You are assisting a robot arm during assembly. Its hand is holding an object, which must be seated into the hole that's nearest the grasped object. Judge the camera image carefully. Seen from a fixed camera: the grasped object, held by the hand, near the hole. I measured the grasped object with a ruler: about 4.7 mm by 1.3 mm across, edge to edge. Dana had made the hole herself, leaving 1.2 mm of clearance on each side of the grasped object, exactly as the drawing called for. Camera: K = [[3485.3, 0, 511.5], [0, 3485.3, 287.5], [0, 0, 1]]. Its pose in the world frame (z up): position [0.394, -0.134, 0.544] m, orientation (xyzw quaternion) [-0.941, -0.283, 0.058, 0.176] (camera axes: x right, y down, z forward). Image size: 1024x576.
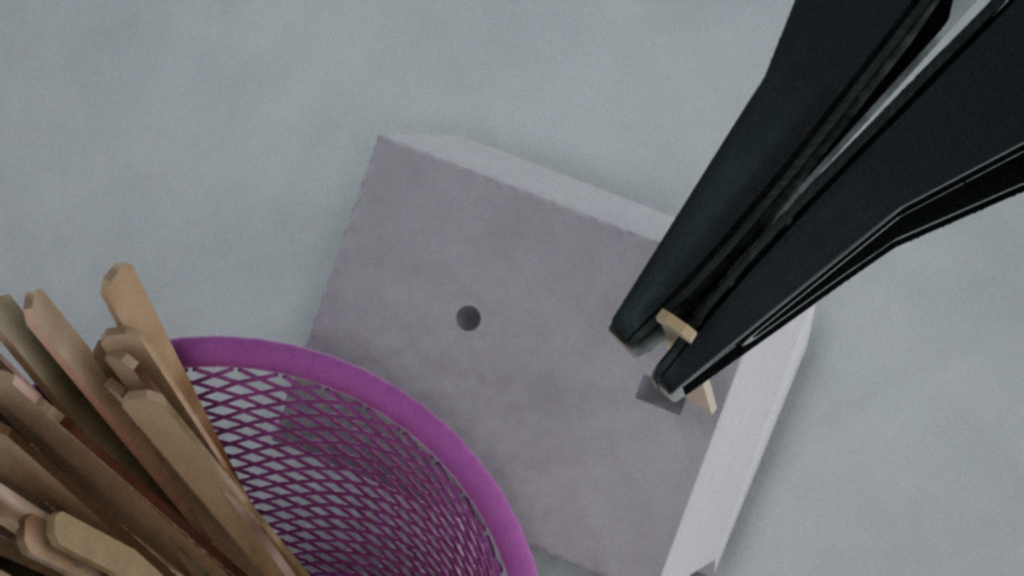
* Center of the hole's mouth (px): (661, 394)
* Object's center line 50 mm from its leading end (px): (690, 371)
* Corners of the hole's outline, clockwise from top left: (643, 373), (688, 391), (679, 415), (634, 397)
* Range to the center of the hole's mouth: 50.8 cm

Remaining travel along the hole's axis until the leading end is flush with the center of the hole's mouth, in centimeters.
Can't tell exactly when looking along the axis: about 0.00 to 4.50 cm. A side view would help.
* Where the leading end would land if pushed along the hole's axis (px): (708, 400)
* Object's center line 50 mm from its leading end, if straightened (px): (627, 430)

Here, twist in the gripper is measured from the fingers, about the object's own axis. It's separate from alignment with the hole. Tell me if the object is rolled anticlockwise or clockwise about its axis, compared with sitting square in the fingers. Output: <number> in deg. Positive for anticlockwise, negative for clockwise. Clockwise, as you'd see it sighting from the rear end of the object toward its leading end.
9

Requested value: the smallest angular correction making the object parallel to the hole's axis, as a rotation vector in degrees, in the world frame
[13, -3, -2]

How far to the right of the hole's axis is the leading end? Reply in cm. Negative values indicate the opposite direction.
0.69

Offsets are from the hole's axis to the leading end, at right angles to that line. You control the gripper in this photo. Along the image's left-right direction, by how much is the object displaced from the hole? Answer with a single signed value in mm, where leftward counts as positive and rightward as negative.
-6.9 mm

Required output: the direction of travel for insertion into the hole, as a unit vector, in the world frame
[-0.02, 0.45, -0.89]

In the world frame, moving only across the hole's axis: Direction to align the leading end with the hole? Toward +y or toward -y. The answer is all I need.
-y

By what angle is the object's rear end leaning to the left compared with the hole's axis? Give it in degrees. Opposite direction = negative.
-9

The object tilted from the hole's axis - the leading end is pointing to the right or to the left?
Left

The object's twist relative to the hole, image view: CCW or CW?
CW

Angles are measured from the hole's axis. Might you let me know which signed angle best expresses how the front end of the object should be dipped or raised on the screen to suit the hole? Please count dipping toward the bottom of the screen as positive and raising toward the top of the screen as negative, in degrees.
-9°

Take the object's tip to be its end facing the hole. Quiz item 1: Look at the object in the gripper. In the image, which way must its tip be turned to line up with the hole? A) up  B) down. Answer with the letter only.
A

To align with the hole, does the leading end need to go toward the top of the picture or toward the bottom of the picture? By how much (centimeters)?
Up, 0.07 cm

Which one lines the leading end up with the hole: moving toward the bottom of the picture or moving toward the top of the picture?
Up
